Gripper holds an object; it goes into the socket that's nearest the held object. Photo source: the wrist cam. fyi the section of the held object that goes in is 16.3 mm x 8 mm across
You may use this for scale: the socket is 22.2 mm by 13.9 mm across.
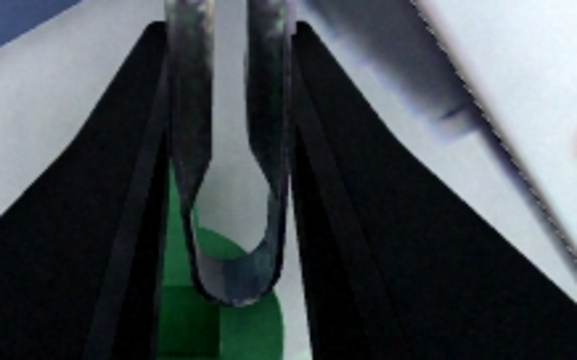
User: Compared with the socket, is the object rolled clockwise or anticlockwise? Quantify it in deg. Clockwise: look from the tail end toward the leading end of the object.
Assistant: anticlockwise, 6°
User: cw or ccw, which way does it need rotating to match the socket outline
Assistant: cw
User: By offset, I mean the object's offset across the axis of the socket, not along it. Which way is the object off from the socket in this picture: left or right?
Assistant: right
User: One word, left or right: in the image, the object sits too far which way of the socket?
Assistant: right
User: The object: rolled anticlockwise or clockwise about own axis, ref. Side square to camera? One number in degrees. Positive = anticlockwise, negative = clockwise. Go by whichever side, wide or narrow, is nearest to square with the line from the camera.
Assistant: 8
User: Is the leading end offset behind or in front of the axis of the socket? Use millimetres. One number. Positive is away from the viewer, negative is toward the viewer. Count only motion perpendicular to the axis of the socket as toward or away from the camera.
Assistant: -0.7
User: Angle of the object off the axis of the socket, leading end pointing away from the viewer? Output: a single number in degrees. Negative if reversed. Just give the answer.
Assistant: 5
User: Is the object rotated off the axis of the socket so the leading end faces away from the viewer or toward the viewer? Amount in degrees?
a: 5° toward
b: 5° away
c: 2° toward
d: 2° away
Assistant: b
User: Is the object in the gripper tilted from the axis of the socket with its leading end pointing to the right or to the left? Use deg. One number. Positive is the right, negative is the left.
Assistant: 1
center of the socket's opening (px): [156, 319]
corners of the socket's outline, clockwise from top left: [100, 285], [219, 285], [220, 358], [86, 358]
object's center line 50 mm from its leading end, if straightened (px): [236, 24]
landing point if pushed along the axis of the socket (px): [234, 321]
